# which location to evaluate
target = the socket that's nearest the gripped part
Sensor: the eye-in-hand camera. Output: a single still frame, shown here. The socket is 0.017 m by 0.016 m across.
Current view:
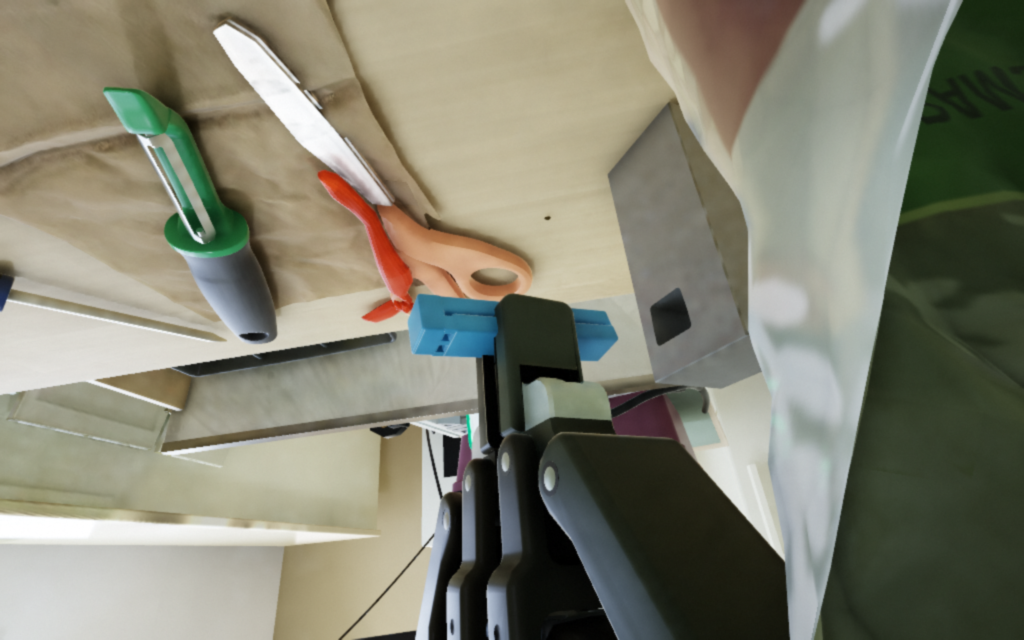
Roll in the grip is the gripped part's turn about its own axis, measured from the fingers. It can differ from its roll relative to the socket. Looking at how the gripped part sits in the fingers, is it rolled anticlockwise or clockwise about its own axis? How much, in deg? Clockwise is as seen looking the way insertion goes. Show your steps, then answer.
Across its leading end, its midline runs from (598, 321) to (610, 351)
Square in the fingers, that would run from (599, 319) to (608, 353)
So it's rolled about 11° anticlockwise
So: anticlockwise, 11 degrees
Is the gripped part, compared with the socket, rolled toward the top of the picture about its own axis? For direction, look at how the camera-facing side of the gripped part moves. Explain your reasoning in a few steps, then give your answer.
Across its leading end, its midline runs from (598, 321) to (610, 351)
Matched to the socket, that would run from (600, 319) to (608, 353)
So it's rolled about 12° toward the top of the picture
So: yes
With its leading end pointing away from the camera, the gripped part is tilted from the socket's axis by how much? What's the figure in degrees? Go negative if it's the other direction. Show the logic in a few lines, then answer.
If it were straight, the gripped part would be seen about 55° from end-on
It's seen about 52° from end-on
Its tail end leans 55 - 52 = 3° nearer to the camera, so its leading end points further from the camera
So: +3
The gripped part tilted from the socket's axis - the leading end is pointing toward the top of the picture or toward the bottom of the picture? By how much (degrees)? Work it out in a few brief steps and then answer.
Leading end at (604, 336)
50 mm back along its center line: (451, 328)
If it were straight, that would be at (449, 315)
The difference has a component of 12.1 px toward the bottom of the picture
At about 3.77 px/mm, that's 12.1 / 3.77 = 3.2 mm
Its tail end leans asin(3.2 / 50) = 4° that way, so its leading end points toward the top of the picture
So: up, 4 degrees
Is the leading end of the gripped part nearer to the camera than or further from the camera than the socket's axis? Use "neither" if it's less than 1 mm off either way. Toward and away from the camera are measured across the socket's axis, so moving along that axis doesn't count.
nearer
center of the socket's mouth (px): (668, 316)
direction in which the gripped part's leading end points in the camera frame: [0.89, 0.06, 0.45]
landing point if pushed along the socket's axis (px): (680, 346)
